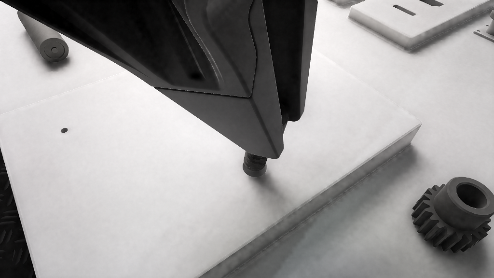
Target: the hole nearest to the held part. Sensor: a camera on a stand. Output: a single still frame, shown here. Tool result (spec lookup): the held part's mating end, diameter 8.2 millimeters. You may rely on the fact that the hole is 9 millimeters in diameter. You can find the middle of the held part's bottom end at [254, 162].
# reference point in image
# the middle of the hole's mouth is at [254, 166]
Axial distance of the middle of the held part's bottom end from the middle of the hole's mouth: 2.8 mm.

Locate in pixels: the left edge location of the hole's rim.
[242, 165]
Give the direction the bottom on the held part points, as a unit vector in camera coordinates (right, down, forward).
[-0.12, 0.58, 0.81]
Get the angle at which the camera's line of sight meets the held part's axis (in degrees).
33
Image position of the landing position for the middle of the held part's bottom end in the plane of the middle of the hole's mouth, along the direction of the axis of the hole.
[254, 166]
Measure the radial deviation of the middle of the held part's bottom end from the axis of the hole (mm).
0.3
